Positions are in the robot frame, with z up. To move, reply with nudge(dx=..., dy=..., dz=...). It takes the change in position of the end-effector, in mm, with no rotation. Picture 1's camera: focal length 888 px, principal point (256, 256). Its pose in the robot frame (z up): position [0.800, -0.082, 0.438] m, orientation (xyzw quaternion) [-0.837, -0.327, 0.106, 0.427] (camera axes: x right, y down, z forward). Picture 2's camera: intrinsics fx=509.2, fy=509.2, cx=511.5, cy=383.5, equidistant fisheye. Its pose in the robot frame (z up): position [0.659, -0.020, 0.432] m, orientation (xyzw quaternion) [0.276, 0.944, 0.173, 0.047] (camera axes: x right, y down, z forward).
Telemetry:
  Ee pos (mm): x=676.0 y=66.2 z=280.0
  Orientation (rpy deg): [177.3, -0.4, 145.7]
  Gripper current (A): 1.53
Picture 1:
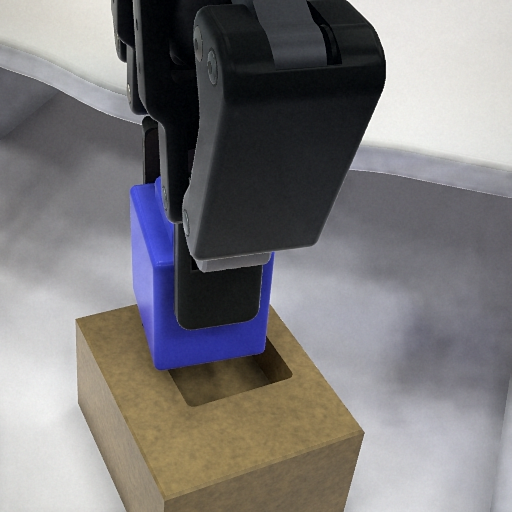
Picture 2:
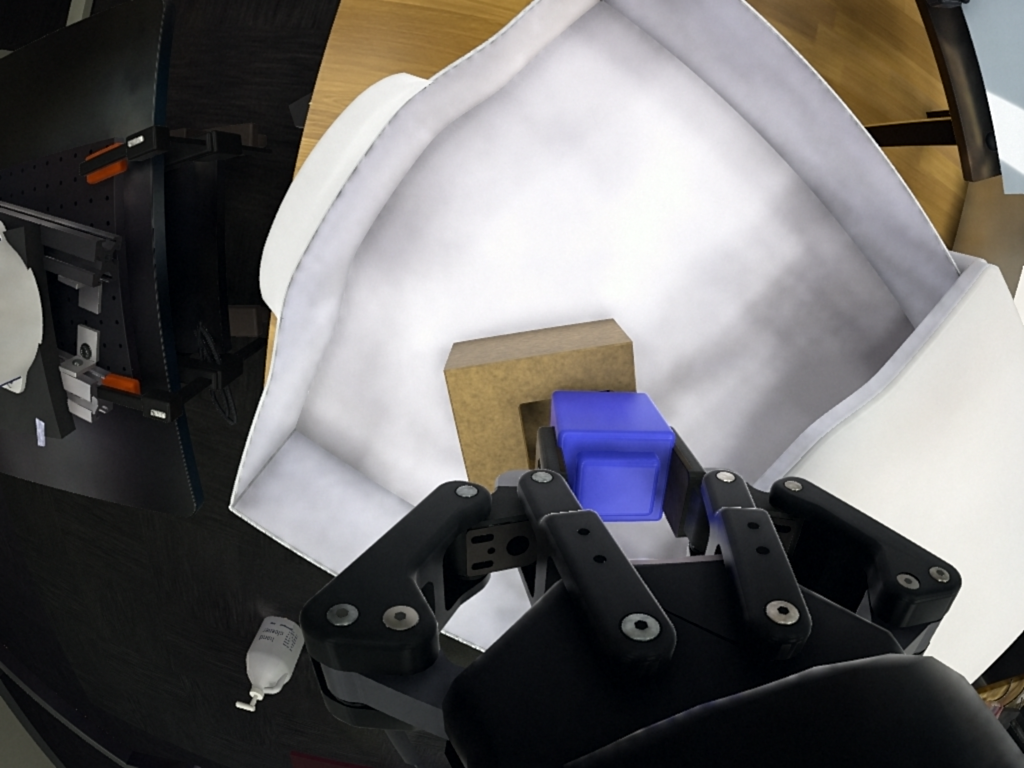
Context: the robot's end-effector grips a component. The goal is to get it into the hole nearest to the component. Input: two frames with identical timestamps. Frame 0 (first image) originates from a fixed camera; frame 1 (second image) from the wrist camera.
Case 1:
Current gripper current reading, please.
1.53 A
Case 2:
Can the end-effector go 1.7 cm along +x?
nudge(dx=17.0, dy=0.0, dz=0.0)
